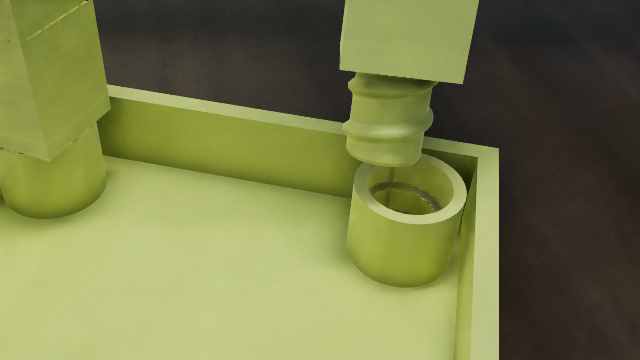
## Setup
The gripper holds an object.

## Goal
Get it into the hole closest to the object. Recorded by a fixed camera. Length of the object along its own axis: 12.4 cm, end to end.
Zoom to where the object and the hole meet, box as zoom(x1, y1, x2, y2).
zoom(210, 0, 510, 300)
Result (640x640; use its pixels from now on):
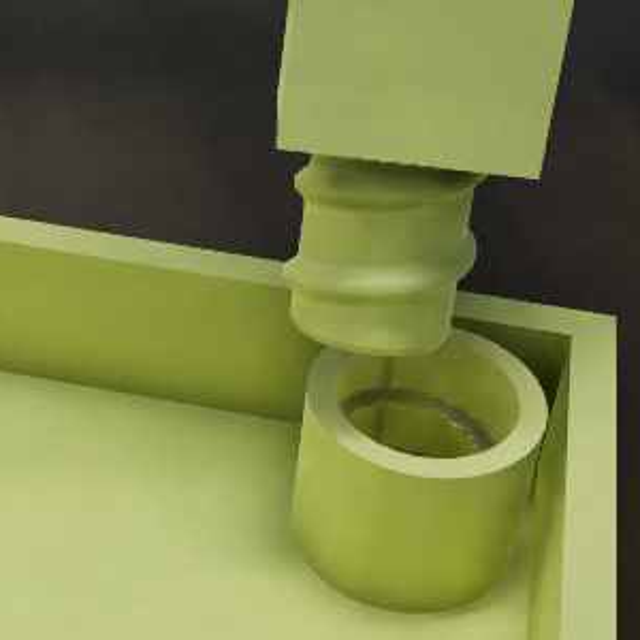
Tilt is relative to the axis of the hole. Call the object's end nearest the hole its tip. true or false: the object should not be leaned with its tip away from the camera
false
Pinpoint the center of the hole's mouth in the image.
(427, 395)
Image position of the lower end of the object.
(369, 327)
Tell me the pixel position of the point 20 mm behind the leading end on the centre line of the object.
(392, 176)
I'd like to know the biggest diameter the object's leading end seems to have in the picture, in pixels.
161
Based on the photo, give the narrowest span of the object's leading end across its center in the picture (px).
55
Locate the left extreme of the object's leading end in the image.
(289, 314)
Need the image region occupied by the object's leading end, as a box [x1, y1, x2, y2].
[289, 299, 448, 357]
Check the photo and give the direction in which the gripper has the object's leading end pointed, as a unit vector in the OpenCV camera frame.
[-0.11, 0.92, 0.39]
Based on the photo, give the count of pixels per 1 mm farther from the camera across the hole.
4.8
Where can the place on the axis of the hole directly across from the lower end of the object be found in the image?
(438, 333)
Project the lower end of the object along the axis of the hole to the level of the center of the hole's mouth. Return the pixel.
(360, 388)
